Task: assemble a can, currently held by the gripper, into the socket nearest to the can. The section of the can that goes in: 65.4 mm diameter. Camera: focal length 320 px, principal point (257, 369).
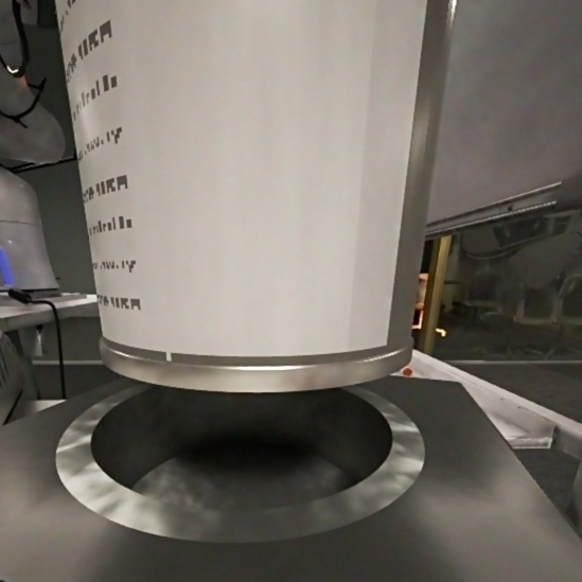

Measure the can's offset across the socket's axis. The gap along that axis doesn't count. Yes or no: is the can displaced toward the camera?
Yes
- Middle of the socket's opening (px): (244, 413)
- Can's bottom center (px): (256, 342)
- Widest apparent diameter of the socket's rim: 302 px
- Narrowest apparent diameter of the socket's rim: 136 px
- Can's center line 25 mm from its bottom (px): (256, 225)
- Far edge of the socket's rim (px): (246, 373)
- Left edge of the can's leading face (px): (114, 343)
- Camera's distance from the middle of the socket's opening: 8.2 cm
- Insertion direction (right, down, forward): [0.00, 0.96, 0.28]
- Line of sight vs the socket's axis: 65.8°
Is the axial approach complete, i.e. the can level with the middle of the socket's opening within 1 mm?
No
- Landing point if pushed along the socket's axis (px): (256, 416)
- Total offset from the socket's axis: 3.4 mm
